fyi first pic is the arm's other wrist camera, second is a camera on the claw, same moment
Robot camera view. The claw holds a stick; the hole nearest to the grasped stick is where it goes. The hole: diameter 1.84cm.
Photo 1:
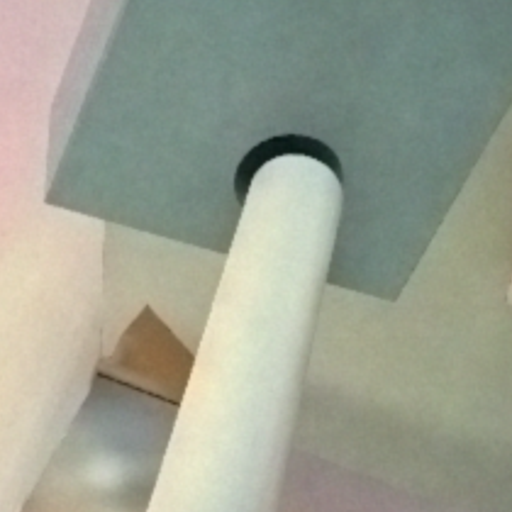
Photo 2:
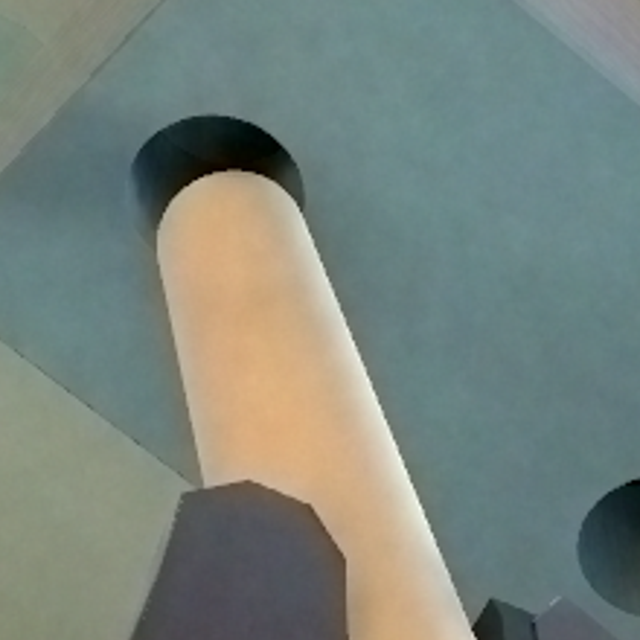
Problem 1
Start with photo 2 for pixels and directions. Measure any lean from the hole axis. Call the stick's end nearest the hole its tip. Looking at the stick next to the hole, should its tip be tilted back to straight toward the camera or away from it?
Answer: Its tip should be tilted back toward the camera.
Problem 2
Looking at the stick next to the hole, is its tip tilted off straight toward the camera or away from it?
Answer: Its tip is tilted off away from the camera.
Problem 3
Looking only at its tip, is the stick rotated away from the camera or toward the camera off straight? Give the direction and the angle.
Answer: Away from the camera, 12°
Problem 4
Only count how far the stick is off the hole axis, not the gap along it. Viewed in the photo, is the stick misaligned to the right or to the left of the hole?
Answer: Right
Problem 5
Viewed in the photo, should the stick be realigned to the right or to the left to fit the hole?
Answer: Left
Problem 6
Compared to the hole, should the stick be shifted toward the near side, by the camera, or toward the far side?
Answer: Toward the near side, 1 mm.
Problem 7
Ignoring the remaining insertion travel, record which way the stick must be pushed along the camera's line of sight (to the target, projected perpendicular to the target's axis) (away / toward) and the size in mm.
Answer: Toward, 1 mm
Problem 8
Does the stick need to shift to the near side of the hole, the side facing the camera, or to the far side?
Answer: near
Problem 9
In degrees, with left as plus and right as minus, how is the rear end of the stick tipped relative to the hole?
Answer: -7°
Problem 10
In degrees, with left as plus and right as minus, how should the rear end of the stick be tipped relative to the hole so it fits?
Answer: +7°
